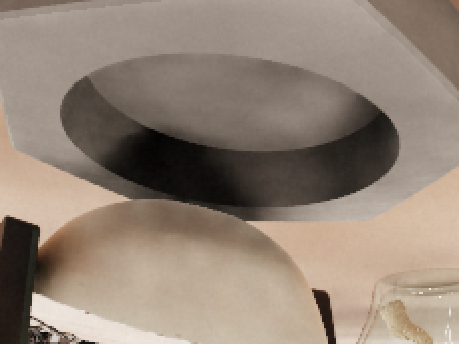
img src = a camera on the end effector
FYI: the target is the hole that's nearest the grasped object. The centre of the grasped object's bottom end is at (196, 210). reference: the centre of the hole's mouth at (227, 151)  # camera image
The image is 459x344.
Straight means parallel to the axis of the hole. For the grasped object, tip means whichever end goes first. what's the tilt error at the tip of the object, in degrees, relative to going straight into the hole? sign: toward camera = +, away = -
+11°
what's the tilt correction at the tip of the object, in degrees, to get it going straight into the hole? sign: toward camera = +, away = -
-11°
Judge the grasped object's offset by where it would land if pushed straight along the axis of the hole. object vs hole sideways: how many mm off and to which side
4.6 mm, left
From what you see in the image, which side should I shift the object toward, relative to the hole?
The right
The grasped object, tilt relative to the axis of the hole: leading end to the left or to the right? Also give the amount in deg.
5 degrees right
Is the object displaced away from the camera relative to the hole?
Yes
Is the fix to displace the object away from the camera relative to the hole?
No
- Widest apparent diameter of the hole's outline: 341 px
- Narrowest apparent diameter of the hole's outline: 149 px
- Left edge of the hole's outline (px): (62, 126)
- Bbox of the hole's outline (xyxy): [60, 53, 399, 207]
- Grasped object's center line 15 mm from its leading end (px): (180, 276)
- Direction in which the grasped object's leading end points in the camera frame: [0.21, -0.90, 0.39]
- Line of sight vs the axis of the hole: 66 degrees
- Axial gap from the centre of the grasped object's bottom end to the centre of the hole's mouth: 5.6 mm
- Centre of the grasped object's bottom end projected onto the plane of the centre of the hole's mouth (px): (199, 186)
